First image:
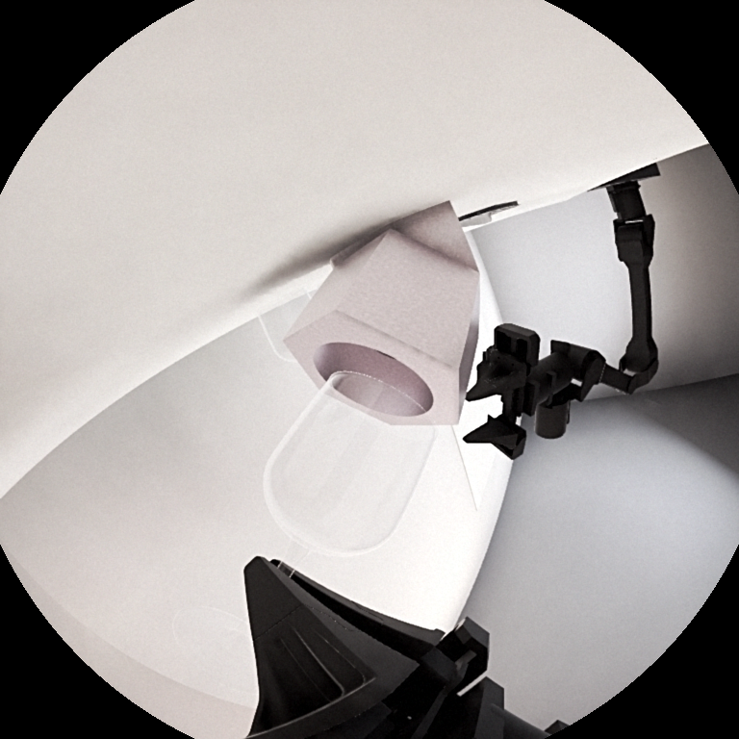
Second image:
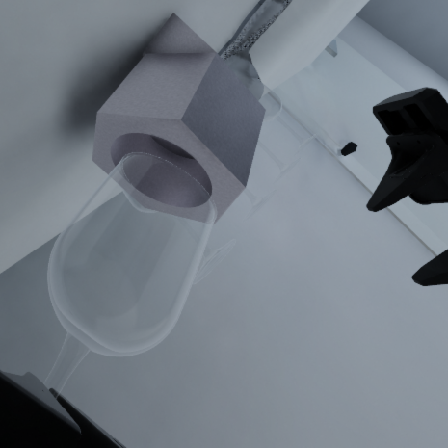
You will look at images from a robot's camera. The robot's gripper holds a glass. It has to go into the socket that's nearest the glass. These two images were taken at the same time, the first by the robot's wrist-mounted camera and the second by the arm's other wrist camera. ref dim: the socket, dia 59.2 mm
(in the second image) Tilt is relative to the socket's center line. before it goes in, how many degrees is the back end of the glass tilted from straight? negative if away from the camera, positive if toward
-5°
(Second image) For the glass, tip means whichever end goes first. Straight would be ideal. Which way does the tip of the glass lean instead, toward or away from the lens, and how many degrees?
Toward the lens, 5°
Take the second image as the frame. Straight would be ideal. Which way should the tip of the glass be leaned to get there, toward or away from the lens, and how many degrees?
Away from the lens, 5°
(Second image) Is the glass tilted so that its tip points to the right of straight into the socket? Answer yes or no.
yes
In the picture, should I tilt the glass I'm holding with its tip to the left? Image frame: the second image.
Yes
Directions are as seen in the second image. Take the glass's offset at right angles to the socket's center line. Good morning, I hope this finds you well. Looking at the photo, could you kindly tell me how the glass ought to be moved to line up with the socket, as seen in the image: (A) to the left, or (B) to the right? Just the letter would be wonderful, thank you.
A
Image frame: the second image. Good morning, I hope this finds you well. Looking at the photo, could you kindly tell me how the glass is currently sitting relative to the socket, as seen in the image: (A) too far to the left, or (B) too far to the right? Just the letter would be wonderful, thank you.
B
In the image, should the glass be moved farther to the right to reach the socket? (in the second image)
No
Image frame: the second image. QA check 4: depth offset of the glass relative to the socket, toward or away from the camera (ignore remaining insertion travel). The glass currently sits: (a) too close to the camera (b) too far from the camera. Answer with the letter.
a
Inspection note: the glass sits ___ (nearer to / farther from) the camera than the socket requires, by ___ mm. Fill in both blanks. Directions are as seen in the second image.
Nearer to, 5.6 mm
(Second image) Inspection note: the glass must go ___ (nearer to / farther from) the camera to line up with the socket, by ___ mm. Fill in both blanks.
Farther from, 5.6 mm
